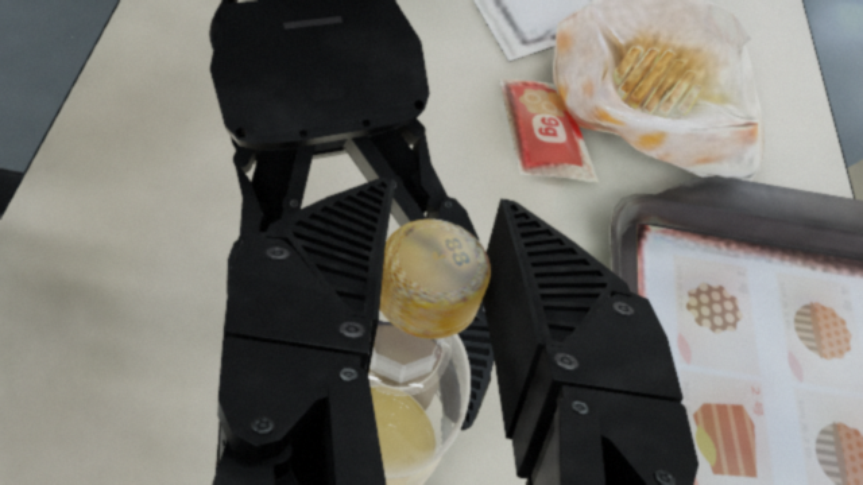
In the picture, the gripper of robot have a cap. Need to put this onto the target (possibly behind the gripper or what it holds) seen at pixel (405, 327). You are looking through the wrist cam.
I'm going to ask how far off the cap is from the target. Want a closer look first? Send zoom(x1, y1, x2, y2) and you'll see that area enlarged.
zoom(290, 180, 540, 430)
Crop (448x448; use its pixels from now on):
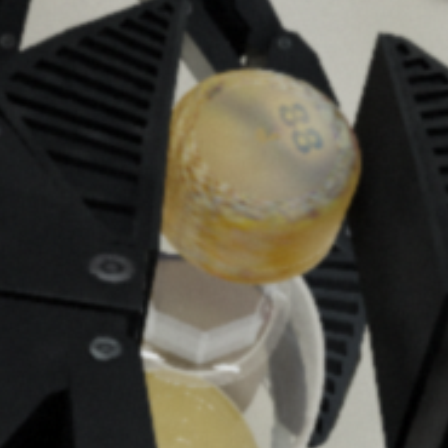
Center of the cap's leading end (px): (245, 203)
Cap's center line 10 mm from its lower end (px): (257, 166)
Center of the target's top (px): (206, 264)
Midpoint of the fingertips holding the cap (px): (267, 94)
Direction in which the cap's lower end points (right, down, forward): [-0.19, 0.63, 0.75]
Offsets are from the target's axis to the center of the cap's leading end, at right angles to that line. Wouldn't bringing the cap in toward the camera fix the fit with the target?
Yes
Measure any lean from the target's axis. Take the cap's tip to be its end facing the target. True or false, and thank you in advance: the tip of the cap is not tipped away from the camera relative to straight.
True
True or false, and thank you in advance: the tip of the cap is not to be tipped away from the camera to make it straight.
False
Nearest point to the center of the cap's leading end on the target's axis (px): (209, 251)
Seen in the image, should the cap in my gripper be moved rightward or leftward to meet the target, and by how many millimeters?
Leftward, 4 mm
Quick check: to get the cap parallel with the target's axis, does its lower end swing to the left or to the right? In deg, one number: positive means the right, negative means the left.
+3
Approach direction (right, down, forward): [-0.11, 0.48, 0.87]
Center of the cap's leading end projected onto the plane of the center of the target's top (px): (242, 217)
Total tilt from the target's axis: 12°
